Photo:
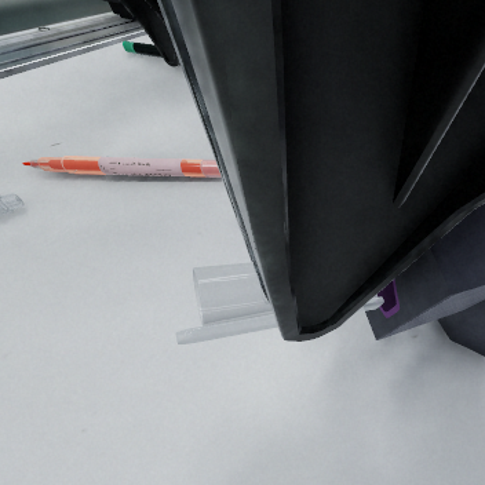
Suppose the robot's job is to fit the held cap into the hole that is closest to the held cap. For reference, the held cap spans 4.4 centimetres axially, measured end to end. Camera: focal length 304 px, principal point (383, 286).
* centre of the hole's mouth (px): (378, 277)
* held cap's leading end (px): (370, 279)
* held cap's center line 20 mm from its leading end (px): (297, 290)
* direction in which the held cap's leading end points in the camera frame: [0.81, -0.14, 0.56]
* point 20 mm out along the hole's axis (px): (306, 294)
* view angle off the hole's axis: 58.9°
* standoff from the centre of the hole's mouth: 2.0 mm
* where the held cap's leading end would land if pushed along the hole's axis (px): (376, 278)
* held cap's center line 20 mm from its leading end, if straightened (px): (297, 296)
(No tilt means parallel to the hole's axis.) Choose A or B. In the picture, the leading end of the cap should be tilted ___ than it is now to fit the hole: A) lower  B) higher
B
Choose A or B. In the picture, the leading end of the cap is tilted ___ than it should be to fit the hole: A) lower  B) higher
A
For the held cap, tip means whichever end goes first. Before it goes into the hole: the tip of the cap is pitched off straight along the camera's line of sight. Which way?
Away from the lens
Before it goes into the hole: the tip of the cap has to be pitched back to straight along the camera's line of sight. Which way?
Toward the lens
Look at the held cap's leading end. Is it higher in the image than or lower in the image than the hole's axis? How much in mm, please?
0.0 mm
